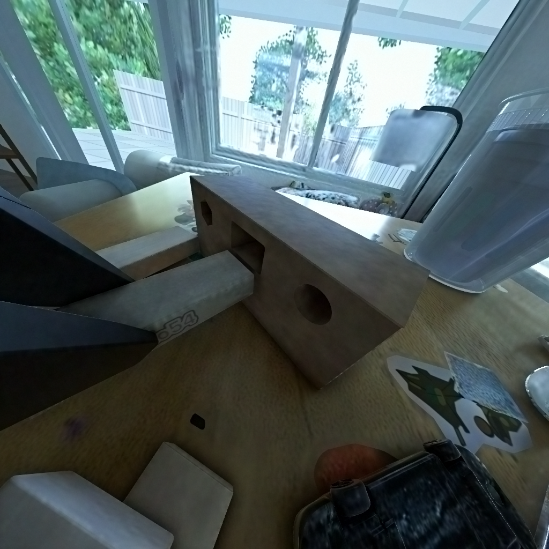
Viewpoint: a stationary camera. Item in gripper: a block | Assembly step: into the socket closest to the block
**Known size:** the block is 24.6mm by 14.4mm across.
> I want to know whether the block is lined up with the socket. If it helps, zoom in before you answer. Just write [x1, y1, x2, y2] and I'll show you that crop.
[120, 180, 330, 390]
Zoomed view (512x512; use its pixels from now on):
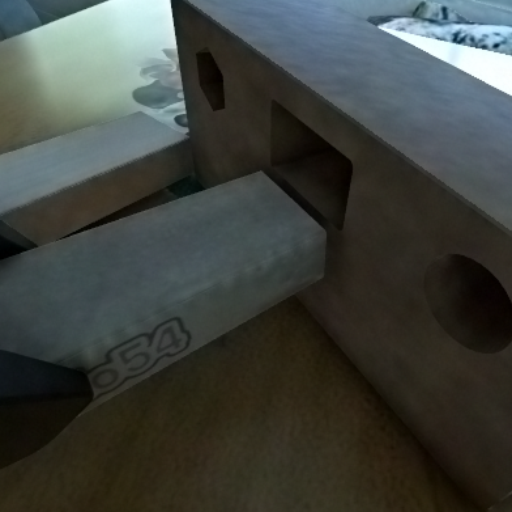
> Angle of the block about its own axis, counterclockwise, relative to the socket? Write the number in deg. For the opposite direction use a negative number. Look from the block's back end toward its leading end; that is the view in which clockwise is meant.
+1
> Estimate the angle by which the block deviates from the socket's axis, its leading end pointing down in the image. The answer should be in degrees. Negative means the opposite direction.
-3
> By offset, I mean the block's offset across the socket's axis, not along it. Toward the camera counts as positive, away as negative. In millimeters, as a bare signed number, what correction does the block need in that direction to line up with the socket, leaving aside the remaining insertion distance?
9
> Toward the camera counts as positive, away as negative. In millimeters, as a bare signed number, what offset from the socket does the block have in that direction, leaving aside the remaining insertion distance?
-9
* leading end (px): (292, 223)
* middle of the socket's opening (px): (306, 164)
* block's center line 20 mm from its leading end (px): (203, 262)
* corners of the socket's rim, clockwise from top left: (271, 97), (354, 163), (342, 233), (270, 165)
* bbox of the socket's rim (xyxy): [270, 97, 354, 233]
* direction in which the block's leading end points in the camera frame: [0.73, -0.39, 0.56]
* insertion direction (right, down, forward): [0.73, -0.35, 0.59]
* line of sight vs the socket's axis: 60°
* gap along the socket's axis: 3 mm
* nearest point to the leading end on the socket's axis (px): (293, 168)
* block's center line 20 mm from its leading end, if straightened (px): (202, 258)
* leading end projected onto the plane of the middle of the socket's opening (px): (303, 218)
